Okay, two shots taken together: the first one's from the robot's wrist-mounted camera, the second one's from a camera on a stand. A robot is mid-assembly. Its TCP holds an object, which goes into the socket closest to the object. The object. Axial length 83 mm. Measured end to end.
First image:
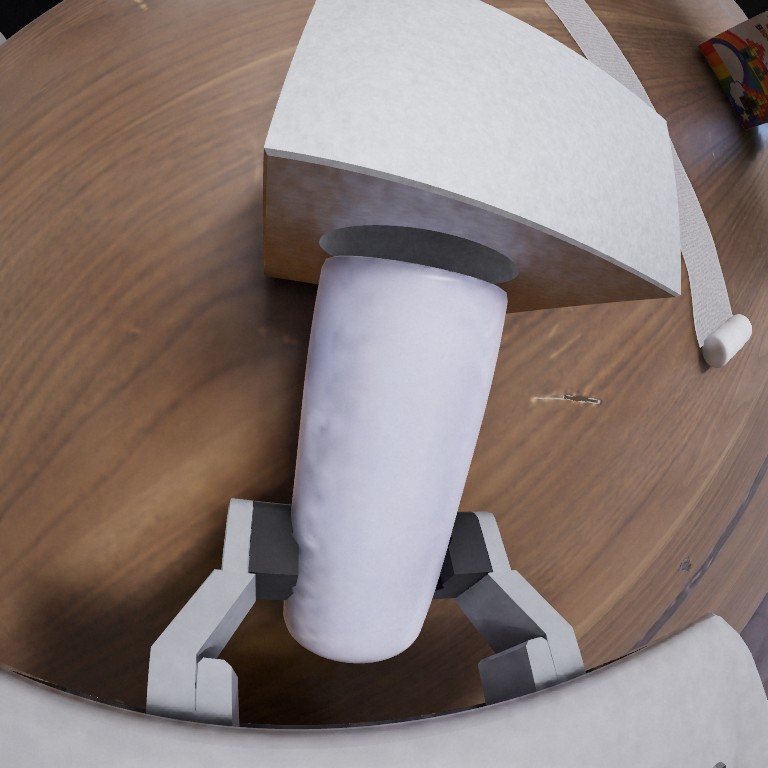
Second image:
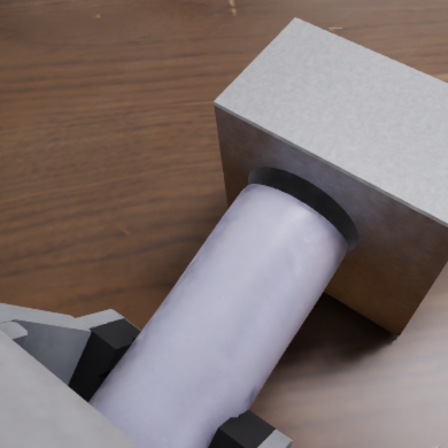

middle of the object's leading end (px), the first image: (418, 273)
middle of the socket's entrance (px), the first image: (420, 259)
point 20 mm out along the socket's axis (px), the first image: (405, 366)
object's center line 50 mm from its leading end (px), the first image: (373, 516)
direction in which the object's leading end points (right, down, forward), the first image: [0.17, -0.97, -0.19]
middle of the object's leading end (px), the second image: (296, 217)
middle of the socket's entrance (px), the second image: (301, 210)
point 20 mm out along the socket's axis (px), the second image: (262, 262)
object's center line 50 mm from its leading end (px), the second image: (194, 369)
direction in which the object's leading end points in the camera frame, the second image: [0.55, -0.78, 0.30]
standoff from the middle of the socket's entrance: 3 mm
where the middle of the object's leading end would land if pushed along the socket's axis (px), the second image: (301, 210)
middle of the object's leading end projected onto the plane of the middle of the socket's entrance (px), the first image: (420, 259)
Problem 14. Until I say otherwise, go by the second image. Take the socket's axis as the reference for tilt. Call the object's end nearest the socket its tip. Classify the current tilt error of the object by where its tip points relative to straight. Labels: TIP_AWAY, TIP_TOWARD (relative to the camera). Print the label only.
TIP_TOWARD
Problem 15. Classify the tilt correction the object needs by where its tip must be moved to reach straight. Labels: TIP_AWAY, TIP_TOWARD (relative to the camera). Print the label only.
TIP_AWAY
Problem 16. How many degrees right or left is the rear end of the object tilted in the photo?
3° right.
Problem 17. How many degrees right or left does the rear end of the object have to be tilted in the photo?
3° left.
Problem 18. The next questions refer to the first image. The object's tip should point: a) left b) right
a
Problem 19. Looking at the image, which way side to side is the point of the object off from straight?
Right
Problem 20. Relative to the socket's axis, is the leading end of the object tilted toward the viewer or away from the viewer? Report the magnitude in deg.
toward, 8°
